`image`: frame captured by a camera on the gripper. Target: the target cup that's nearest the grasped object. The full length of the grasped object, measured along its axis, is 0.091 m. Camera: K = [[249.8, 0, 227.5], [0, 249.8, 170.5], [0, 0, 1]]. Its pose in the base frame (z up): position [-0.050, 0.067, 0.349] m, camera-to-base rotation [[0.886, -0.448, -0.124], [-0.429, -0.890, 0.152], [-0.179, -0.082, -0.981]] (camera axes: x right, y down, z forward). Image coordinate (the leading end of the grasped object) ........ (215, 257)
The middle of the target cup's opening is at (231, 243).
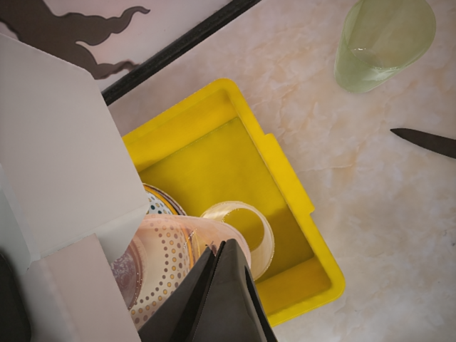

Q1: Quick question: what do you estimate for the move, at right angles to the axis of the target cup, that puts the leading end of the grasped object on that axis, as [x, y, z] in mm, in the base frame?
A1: [8.8, 1.2, 0.0]
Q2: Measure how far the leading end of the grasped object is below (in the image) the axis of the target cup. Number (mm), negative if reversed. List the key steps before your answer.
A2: Leading end at (215, 257), target cup at (231, 243)
Gap along the axis ≈ 38.9 mm
Pushed straight in, it lands at (224, 247)
Its miss has a component of 5.0 px toward the bottom of the picture
Scale that way ≈ 1.02 px/mm
Offset = 5.0 / 1.02 = 4.9 mm
Final answer: 4.9
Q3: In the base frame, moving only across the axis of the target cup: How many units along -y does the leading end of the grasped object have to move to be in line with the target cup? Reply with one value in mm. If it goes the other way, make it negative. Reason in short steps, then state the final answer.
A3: Move right ≈ 7.4 mm, along [0.90, -0.44, 0.00]
Move toward the bottom of the picture ≈ -4.9 mm, along [-0.44, -0.90, 0.00]
y: 7.4 × -0.44 + -4.9 × -0.9 = 1.2 mm
Final answer: -1.2
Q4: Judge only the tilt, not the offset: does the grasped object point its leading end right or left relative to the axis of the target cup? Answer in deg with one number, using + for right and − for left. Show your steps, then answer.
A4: Leading end at (215, 257)
50 mm back along its center line: (189, 274)
If it were straight, that would be at (198, 277)
The difference has a component of 9.4 px left
At about 1.45 px/mm, that's 9.4 / 1.45 = 6.5 mm
Its tail end leans asin(6.5 / 50) = 7° that way, so its leading end points right
Final answer: 7
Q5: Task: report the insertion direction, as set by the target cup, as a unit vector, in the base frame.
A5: [0.00, 0.00, -1.00]
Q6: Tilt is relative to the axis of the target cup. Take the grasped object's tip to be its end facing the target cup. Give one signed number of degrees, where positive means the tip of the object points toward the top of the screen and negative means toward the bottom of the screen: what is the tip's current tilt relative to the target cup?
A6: -2
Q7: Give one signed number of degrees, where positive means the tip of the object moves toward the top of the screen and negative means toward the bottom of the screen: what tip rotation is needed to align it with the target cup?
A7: 2
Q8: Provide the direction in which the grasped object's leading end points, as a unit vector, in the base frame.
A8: [0.10, -0.08, -0.99]
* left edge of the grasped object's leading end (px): (183, 255)
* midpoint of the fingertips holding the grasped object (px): (222, 254)
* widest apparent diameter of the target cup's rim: 82 px
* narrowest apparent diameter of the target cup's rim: 77 px
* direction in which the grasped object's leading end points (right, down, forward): [0.31, 0.11, 0.95]
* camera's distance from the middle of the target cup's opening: 26.1 cm
